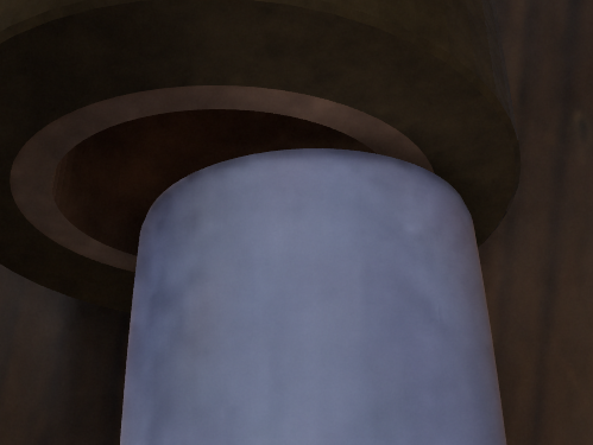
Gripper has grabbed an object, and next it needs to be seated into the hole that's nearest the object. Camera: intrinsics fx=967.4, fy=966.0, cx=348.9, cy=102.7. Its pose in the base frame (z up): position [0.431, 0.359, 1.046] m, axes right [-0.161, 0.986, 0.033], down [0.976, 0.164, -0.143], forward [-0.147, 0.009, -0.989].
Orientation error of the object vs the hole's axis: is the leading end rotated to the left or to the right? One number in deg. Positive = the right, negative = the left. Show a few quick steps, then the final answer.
Leading end at (307, 225)
20 mm back along its center line: (313, 406)
If it were straight, that would be at (308, 408)
The difference has a component of 4.4 px to the right
At about 10.59 px/mm, that's 4.4 / 10.59 = 0.4 mm
Its back end leans asin(0.4 / 20) = 1° that way, so its leading end points to the left
Final answer: -1
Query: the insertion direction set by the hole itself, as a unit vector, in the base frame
[-0.86, -0.15, -0.49]
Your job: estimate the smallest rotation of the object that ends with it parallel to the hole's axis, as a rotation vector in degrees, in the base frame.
[0, 1, -1]
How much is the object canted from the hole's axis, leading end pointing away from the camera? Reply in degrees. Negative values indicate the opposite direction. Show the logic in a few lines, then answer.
If it were straight, the object would be seen about 59° from end-on
It's seen about 58° from end-on
Its back end leans 59 - 58 = 1° nearer to the camera, so its leading end points further from the camera
Final answer: 1
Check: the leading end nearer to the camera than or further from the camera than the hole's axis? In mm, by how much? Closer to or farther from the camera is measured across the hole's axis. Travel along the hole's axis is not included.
Further, 2.8 mm
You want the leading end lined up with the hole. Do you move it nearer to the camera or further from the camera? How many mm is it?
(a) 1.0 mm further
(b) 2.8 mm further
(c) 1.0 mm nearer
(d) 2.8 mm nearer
d
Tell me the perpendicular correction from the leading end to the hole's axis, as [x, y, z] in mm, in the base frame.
[-0.1, -8.6, 2.9]
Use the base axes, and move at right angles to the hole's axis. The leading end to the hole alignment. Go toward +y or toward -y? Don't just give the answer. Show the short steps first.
Move to the right ≈ -8.6 mm, along [-0.15, 0.99, -0.05]
Move further from the camera ≈ -2.8 mm, along [0.50, 0.03, -0.87]
y: -8.6 × 0.99 + -2.8 × 0.03 = -8.6 mm
Final answer: -y
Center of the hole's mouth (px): (227, 198)
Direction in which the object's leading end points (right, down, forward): [-0.05, -0.78, 0.63]
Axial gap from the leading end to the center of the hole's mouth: 1.5 mm
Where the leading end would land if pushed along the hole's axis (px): (307, 213)
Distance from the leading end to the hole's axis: 9.1 mm
